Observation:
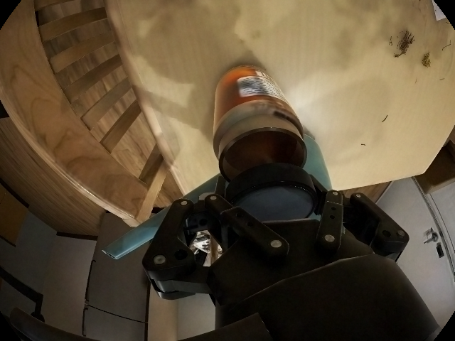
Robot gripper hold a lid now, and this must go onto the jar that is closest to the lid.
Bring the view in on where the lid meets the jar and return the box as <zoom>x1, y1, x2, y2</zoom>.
<zoom>180, 50, 370, 240</zoom>
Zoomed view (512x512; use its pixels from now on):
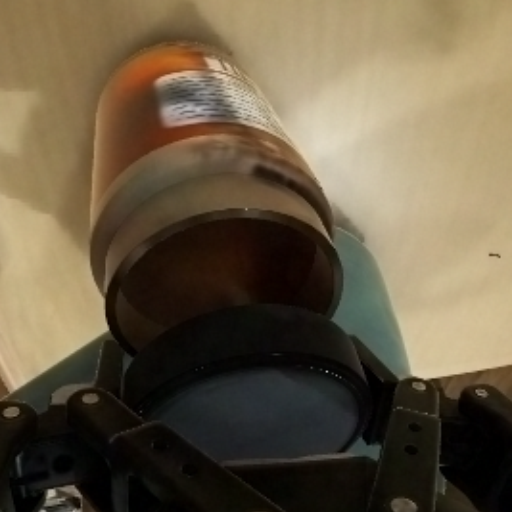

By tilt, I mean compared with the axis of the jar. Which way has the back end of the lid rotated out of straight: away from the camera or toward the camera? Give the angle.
Toward the camera, 4°

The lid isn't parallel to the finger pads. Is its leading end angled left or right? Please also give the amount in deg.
0 deg

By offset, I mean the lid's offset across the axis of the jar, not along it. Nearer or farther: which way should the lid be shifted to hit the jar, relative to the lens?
Nearer

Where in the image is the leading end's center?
(241, 392)

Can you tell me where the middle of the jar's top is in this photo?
(227, 308)

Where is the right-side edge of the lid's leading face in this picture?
(357, 367)

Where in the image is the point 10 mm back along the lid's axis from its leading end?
(246, 419)

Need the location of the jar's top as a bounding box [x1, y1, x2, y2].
[103, 208, 343, 379]

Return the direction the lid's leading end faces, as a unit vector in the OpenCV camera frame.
[0.00, -0.70, 0.71]

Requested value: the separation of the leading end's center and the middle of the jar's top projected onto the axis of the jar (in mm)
8

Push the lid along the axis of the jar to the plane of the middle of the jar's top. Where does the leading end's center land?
(237, 370)
